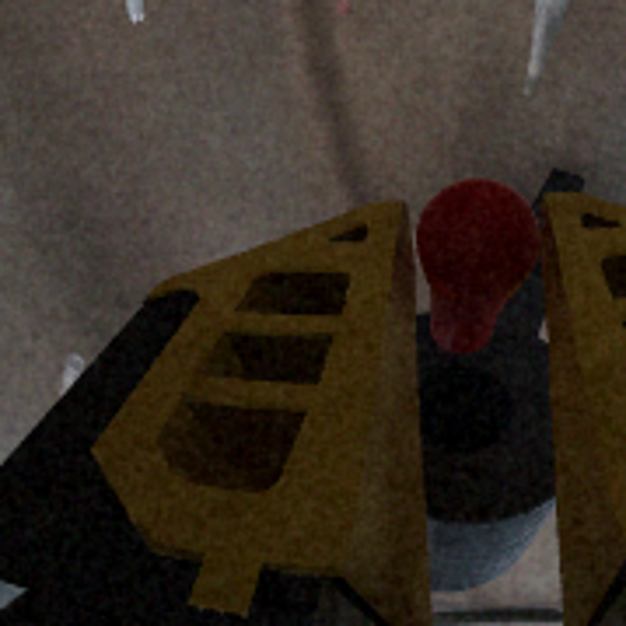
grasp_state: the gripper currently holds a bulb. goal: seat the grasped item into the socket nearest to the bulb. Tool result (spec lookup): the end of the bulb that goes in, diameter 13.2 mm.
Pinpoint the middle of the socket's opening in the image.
(463, 406)
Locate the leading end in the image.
(461, 326)
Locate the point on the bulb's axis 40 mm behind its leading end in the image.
(483, 211)
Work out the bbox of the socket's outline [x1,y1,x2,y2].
[410, 365, 515, 450]
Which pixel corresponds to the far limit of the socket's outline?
(472, 367)
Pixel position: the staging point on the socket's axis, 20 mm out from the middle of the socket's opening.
(480, 341)
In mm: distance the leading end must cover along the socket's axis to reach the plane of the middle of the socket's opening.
10 mm
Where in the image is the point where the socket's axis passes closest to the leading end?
(471, 376)
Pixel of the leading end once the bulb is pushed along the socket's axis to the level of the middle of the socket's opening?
(454, 358)
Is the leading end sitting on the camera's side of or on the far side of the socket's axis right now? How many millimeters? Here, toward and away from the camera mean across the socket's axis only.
Far side, 10 mm
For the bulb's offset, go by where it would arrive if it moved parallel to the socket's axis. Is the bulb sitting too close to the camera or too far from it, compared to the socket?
Too far
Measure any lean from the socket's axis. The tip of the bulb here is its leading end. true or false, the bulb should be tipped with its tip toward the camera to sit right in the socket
true
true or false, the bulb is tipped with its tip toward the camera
false
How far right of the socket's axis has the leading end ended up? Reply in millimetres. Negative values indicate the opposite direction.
-3
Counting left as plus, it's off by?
3 mm
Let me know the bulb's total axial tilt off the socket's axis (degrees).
17°
